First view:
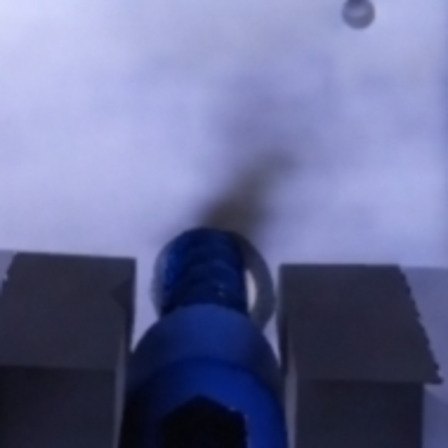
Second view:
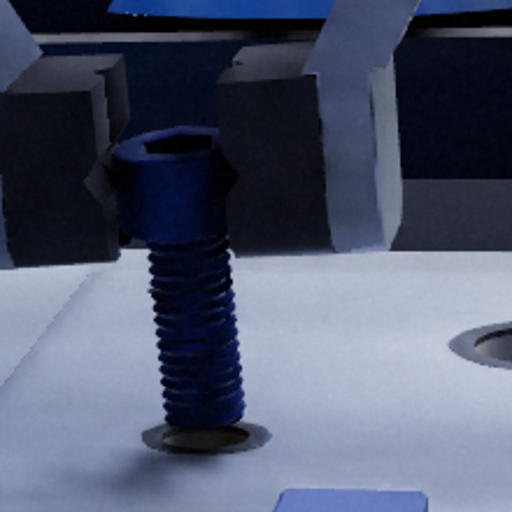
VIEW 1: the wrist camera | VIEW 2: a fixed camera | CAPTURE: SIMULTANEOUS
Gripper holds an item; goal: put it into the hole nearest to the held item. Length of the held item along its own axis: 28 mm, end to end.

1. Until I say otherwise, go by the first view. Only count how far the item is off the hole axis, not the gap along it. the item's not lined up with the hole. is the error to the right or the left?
to the left
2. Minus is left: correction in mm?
1.1 mm
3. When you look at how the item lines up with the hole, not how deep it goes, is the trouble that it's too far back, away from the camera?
No
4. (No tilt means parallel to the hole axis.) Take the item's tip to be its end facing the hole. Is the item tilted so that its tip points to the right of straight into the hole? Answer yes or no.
no
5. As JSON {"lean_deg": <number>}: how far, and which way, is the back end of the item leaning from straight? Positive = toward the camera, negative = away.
{"lean_deg": 5}
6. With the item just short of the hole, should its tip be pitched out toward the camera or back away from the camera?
Out toward the camera
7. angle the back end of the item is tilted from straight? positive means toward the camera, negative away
+5°
